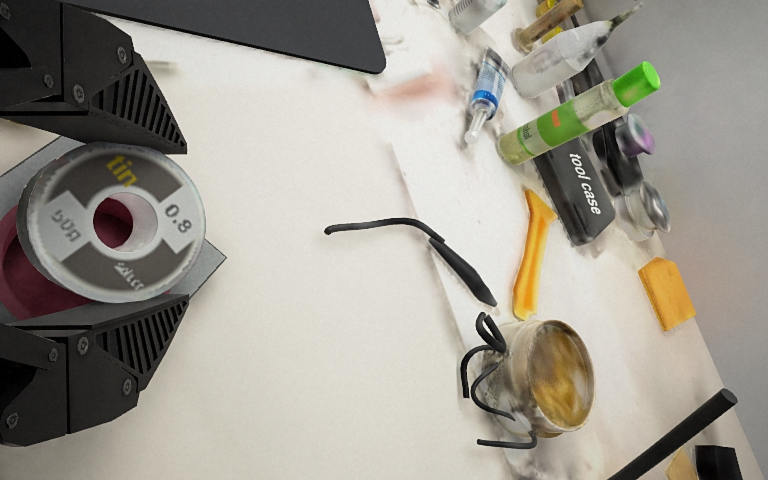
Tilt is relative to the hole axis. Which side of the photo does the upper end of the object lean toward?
The right.

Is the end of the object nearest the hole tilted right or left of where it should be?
left

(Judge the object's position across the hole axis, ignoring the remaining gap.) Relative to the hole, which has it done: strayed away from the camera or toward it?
away

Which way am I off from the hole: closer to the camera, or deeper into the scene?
Deeper into the scene.

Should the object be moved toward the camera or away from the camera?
toward the camera

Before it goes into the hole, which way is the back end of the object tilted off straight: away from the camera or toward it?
The back end is tilted 16° toward the camera.

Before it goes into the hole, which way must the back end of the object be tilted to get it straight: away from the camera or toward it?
The back end must be tilted 16° away from the camera.
